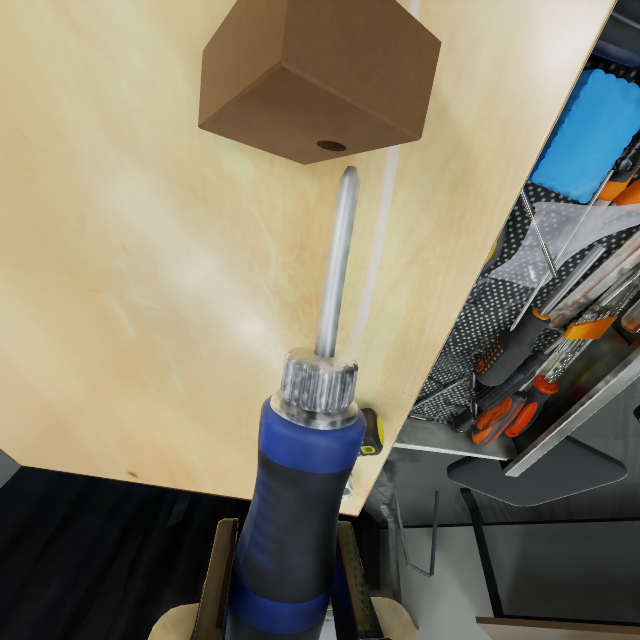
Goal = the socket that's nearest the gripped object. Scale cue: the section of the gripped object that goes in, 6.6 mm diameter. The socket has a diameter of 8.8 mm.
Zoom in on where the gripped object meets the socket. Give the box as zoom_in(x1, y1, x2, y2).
zoom_in(280, 110, 430, 260)
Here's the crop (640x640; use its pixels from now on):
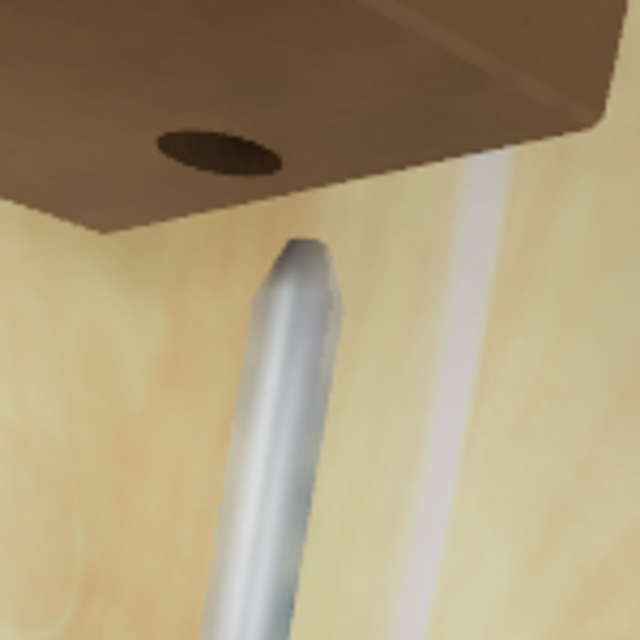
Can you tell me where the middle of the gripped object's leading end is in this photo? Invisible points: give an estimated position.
(308, 245)
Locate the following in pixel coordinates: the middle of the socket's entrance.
(219, 154)
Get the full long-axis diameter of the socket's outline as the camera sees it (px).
129
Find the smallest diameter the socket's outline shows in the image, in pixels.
41
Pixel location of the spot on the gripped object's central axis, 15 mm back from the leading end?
(269, 467)
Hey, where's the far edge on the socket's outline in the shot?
(218, 174)
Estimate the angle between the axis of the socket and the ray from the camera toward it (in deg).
73.7
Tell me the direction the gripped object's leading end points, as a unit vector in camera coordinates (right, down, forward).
[0.17, -0.98, -0.14]
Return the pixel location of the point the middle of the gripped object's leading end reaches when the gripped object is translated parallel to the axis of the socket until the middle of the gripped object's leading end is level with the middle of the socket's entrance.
(321, 171)
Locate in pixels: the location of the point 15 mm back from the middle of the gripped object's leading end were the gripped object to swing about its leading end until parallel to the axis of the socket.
(270, 470)
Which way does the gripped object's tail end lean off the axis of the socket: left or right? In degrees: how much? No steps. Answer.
0.7° left
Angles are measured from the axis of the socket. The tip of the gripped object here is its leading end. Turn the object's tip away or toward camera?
toward
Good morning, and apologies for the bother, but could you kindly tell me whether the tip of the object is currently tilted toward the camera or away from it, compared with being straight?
Away
